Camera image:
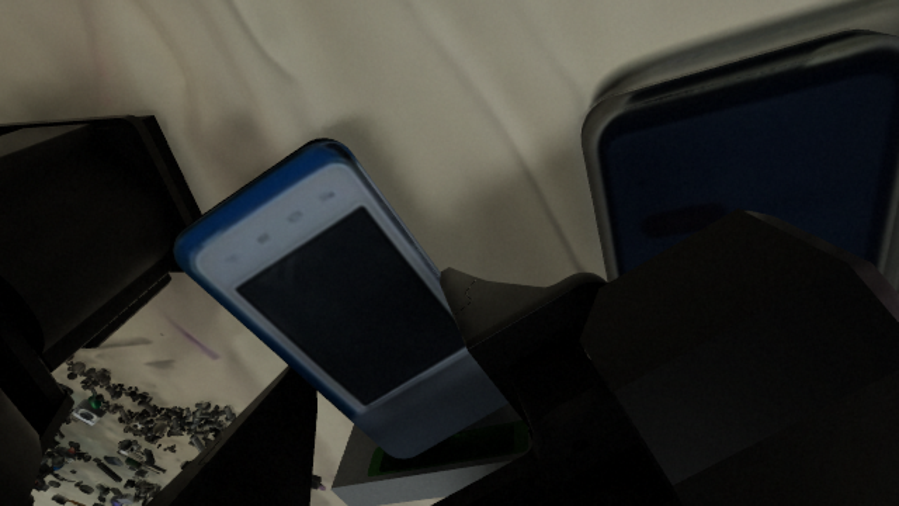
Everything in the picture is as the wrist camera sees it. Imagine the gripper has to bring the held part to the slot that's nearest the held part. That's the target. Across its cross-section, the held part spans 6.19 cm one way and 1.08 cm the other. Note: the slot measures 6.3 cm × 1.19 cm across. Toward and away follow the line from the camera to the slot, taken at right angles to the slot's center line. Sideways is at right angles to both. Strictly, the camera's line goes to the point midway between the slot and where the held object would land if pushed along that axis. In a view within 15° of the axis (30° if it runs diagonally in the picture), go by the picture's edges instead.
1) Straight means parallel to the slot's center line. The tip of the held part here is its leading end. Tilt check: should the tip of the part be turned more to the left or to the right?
left

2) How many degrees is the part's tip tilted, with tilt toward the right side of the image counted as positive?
4.6°

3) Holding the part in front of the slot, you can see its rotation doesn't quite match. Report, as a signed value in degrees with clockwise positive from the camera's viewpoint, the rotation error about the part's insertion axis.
-18.2 degrees

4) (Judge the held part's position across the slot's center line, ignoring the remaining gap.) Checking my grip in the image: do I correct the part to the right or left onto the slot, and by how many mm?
Left, 12 mm

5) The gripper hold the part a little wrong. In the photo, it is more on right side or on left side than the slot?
Right side
